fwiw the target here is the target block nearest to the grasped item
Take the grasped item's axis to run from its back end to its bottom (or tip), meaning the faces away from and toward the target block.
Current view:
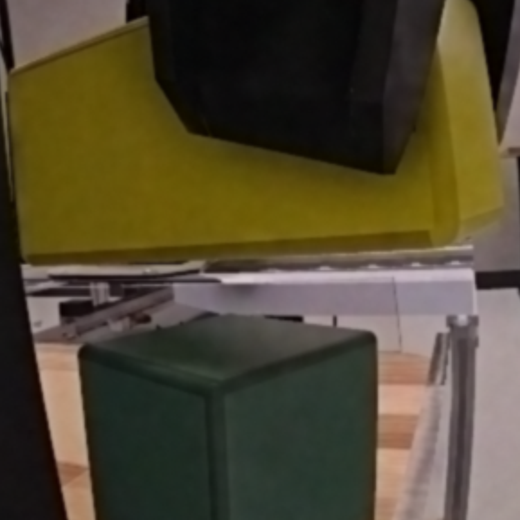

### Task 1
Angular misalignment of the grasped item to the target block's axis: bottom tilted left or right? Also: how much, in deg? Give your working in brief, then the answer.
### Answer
Bottom at [251, 249]
10 mm back along its center line: [243, 171]
If it were straight, that would be at [245, 170]
The difference has a component of 1.9 px left
At about 7.81 px/mm, that's 1.9 / 7.81 = 0.2 mm
Its back end leans asin(0.2 / 10) = 1° that way, so its bottom points right
Answer: right, 1 deg
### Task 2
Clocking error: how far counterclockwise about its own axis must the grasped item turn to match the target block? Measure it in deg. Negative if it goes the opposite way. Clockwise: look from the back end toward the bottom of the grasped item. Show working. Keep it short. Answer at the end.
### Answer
Across its bottom, its midline runs from [89, 257] to [486, 234]
Matched to the target block, that would run from [125, 251] to [462, 242]
So it's rolled about 14° counterclockwise
Answer: -14
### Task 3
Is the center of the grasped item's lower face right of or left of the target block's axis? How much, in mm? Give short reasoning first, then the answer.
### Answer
Bottom at [251, 249], target block at [224, 338]
Gap along the axis ≈ 11.5 mm
Pushed straight on, it lands at [257, 337]
Its miss has a component of 32.8 px right
Scale that way ≈ 7.66 px/mm
Offset = 32.8 / 7.66 = 4.3 mm
Answer: right, 4.3 mm
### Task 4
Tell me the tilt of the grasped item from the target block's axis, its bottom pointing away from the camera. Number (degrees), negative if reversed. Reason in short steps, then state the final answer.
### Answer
If it were straight, the grasped item would be seen about 85° from end-on
It's seen about 86° from end-on
Its back end leans 86 - 85 = 1° away from the camera, so its bottom points toward the camera
Answer: -1
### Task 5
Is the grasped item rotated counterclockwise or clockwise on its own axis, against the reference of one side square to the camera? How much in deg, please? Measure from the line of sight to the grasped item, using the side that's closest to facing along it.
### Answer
clockwise, 32 deg
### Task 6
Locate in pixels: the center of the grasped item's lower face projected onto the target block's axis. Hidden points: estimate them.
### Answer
[218, 251]
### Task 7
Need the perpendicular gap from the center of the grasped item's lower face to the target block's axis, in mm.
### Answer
4.3 mm
